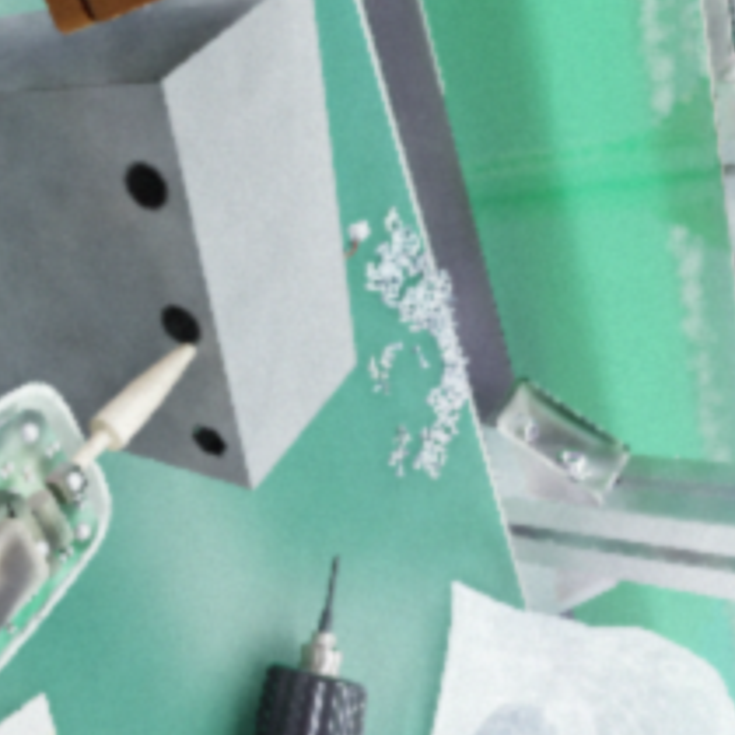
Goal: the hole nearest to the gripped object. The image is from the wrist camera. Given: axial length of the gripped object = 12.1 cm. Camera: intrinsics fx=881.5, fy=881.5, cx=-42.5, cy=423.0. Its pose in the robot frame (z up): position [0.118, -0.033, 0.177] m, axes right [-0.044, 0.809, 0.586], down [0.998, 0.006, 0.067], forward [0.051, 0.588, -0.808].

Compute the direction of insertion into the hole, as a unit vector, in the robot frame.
[-0.61, 0.79, 0.00]
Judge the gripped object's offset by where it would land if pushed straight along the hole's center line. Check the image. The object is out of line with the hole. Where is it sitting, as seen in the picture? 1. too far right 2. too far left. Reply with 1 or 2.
1
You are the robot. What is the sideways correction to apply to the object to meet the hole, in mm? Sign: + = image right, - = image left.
-3.7 mm
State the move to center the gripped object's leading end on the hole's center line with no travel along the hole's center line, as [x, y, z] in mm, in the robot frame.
[-3.1, -2.4, -0.8]
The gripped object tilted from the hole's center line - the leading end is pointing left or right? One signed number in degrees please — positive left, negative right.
0
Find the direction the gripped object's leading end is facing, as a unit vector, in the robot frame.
[-0.61, 0.79, -0.01]
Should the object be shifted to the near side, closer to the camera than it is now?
Yes
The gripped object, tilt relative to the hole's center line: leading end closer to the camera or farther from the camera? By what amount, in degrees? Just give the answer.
1° farther
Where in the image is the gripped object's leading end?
(187, 349)
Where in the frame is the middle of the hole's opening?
(180, 326)
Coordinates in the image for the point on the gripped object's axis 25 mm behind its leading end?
(103, 436)
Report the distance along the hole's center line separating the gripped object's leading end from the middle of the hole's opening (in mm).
1.5
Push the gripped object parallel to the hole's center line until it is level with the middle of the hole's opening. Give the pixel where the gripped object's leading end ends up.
(192, 344)
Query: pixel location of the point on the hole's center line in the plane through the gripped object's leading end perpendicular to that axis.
(176, 330)
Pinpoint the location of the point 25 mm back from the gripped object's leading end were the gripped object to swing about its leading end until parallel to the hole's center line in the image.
(103, 437)
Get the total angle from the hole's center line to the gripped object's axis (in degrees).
1
